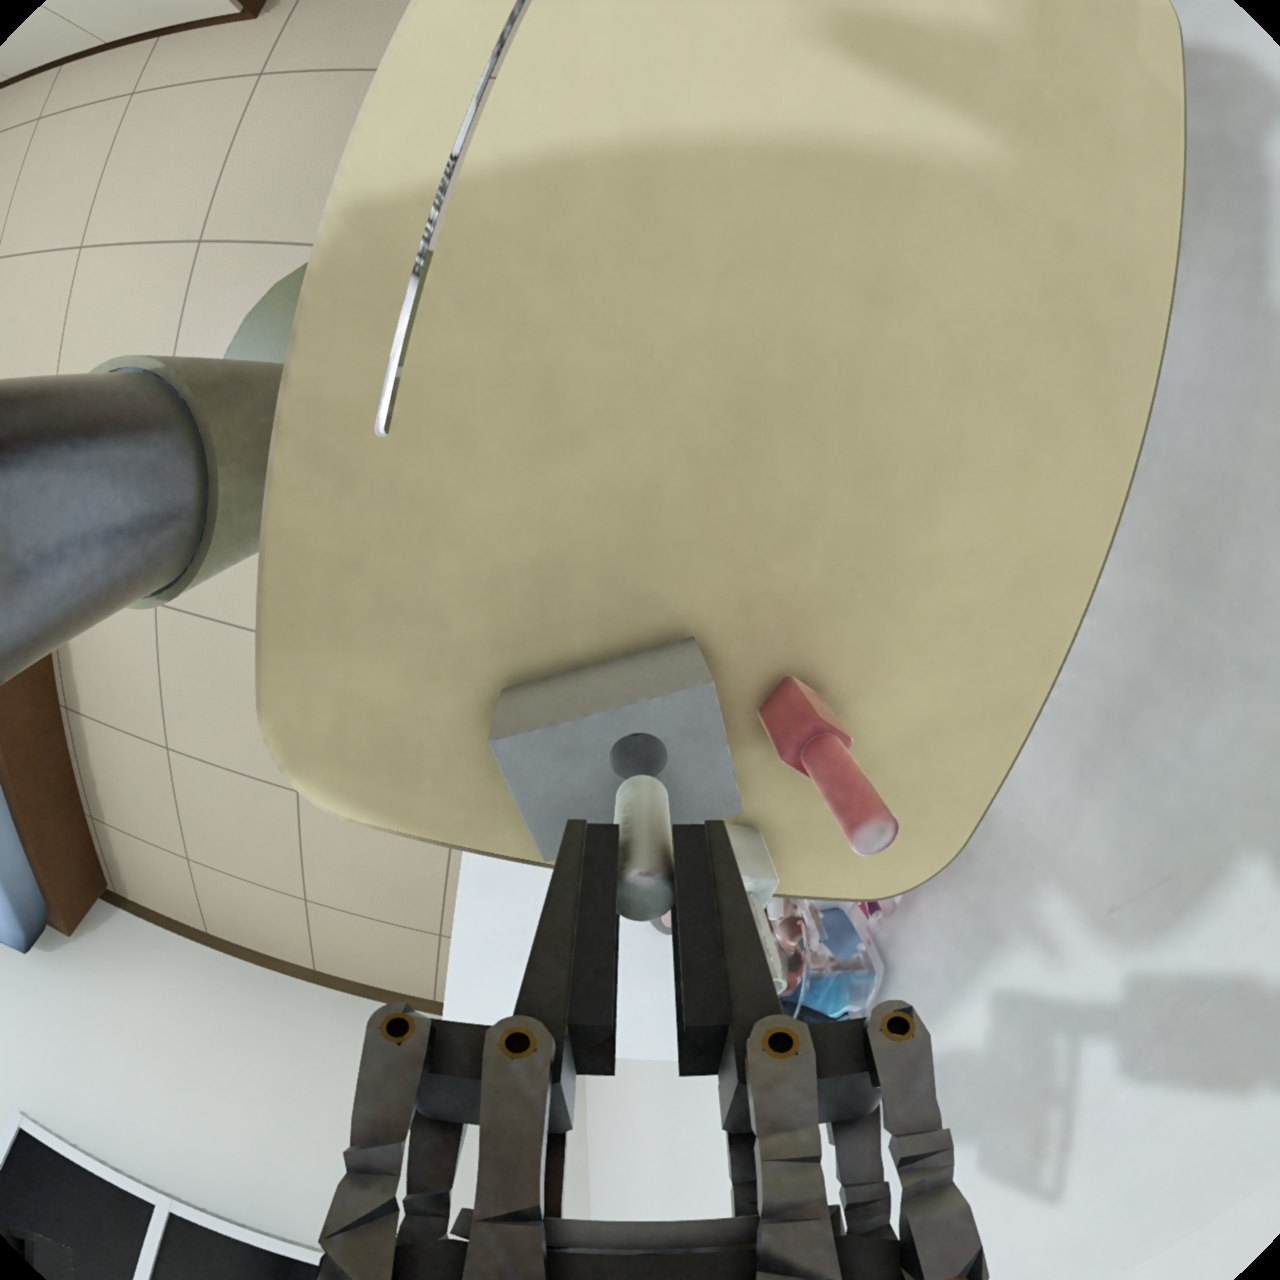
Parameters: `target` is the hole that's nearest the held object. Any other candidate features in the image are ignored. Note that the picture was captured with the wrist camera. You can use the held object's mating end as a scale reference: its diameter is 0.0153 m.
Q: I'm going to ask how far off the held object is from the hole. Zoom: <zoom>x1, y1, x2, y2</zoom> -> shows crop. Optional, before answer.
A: <zoom>510, 620, 830, 940</zoom>
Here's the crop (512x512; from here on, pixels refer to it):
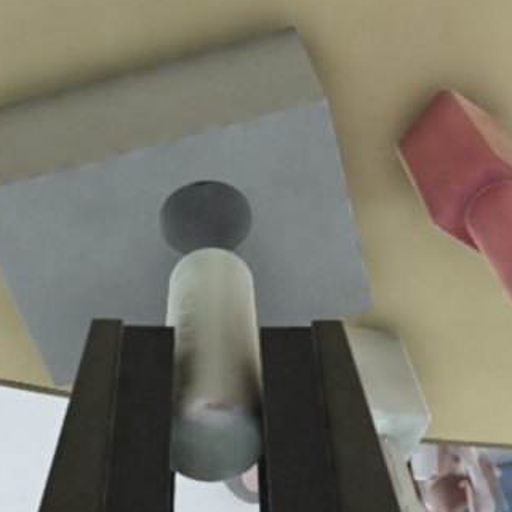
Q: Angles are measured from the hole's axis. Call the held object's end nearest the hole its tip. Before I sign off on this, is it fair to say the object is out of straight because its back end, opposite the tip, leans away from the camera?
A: No
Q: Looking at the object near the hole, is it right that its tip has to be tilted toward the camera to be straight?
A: Yes
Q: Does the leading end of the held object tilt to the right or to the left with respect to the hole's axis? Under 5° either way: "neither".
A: neither
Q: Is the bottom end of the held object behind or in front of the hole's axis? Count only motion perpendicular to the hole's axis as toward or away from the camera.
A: Behind
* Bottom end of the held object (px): x=211, y=281
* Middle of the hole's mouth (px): x=205, y=220
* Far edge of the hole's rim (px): x=211, y=258
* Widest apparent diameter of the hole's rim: 94 px
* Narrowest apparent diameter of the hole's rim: 77 px
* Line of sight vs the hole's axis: 33°
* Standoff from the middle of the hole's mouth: 19.4 mm
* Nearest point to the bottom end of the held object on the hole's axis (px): x=214, y=278
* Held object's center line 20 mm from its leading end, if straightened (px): x=221, y=353
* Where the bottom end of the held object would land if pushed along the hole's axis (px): x=203, y=223
